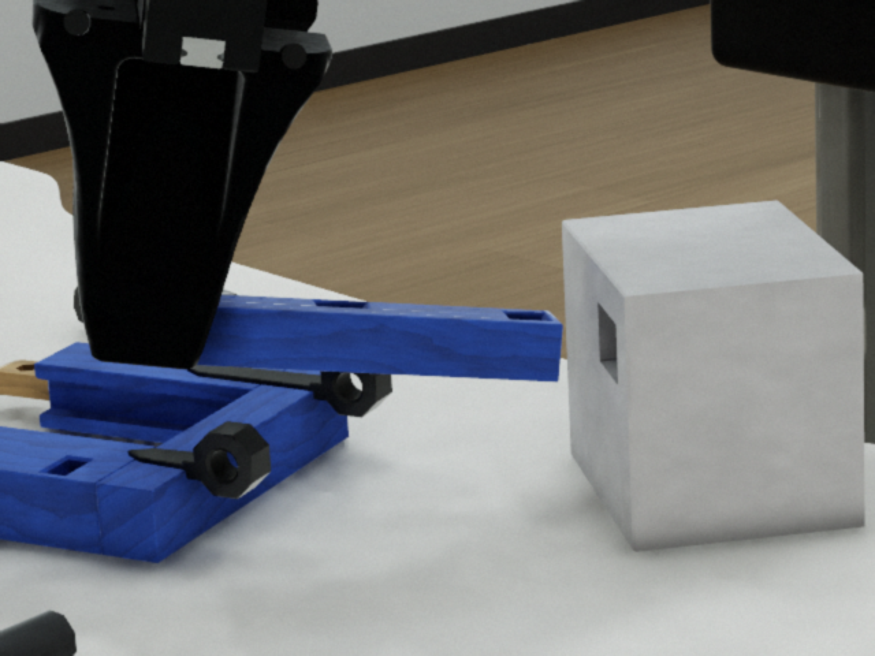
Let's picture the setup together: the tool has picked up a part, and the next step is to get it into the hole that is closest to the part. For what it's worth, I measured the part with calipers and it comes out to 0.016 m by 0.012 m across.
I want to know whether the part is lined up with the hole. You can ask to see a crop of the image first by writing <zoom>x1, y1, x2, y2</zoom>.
<zoom>210, 140, 650, 580</zoom>
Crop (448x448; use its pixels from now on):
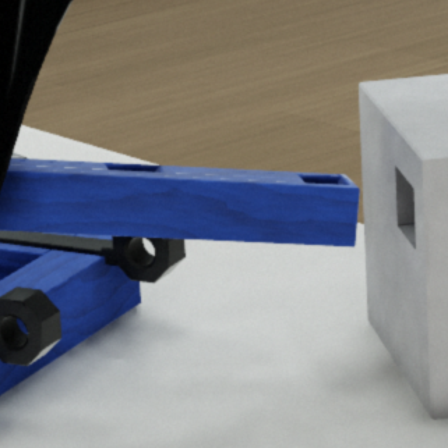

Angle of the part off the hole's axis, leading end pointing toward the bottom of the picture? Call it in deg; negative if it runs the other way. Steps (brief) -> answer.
Leading end at (350, 210)
50 mm back along its center line: (103, 198)
If it were straight, that would be at (104, 234)
The difference has a component of 36.2 px toward the top of the picture
At about 5.02 px/mm, that's 36.2 / 5.02 = 7.2 mm
Its rear end leans asin(7.2 / 50) = 8° that way, so its leading end points toward the bottom of the picture
=> 8

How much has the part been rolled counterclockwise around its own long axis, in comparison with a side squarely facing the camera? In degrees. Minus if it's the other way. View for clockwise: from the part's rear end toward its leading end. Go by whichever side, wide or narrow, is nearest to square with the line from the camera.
-10

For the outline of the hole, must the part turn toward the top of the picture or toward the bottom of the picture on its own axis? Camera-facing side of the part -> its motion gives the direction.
Down
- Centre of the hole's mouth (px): (405, 207)
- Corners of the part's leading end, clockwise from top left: (346, 174), (360, 188), (355, 247), (341, 232)
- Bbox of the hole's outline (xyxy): [395, 165, 415, 250]
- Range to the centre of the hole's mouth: 57.6 cm
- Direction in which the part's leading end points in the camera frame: [0.99, 0.05, 0.14]
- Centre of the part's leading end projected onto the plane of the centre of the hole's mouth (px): (405, 205)
